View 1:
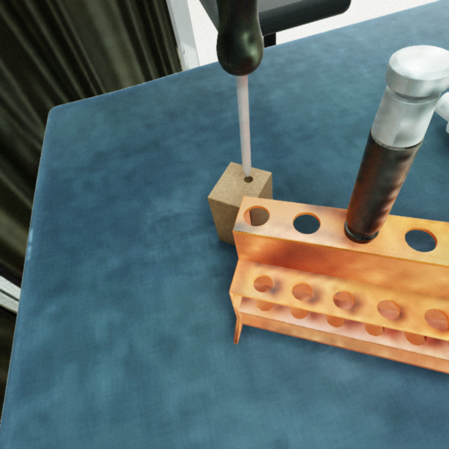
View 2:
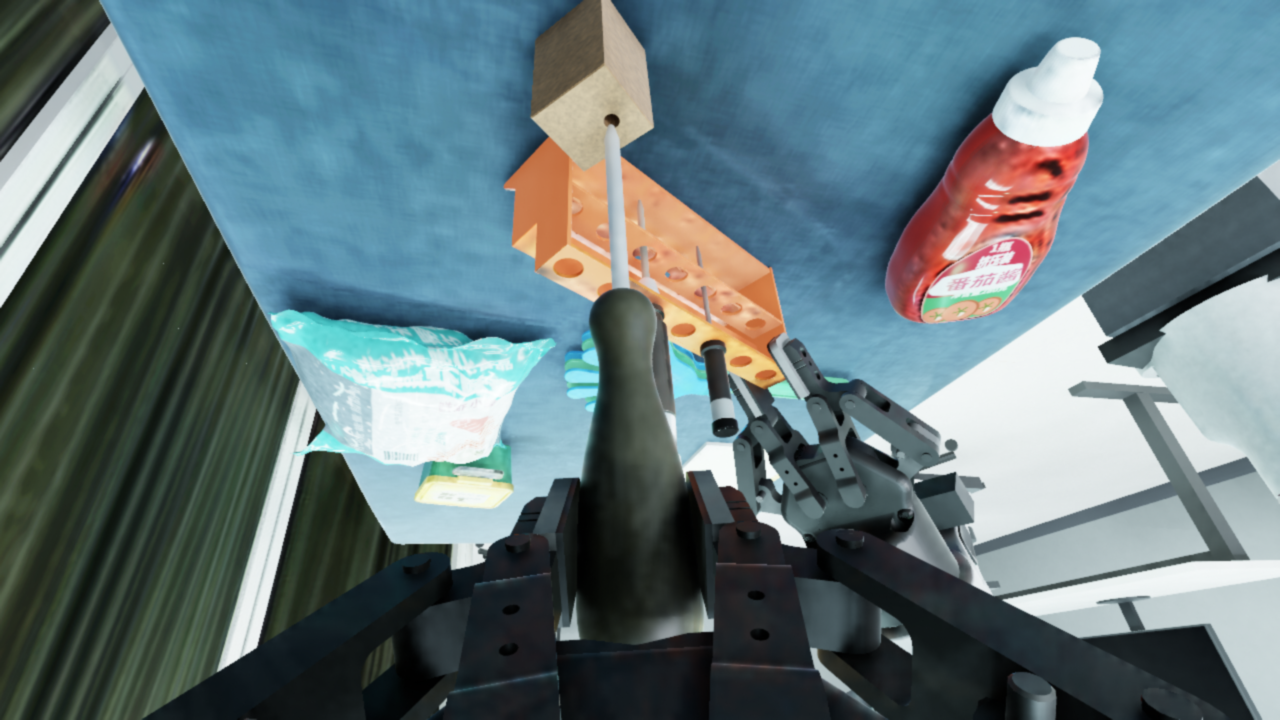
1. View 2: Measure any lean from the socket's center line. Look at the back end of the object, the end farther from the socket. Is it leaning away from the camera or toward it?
Away

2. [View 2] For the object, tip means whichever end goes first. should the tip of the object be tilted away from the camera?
yes
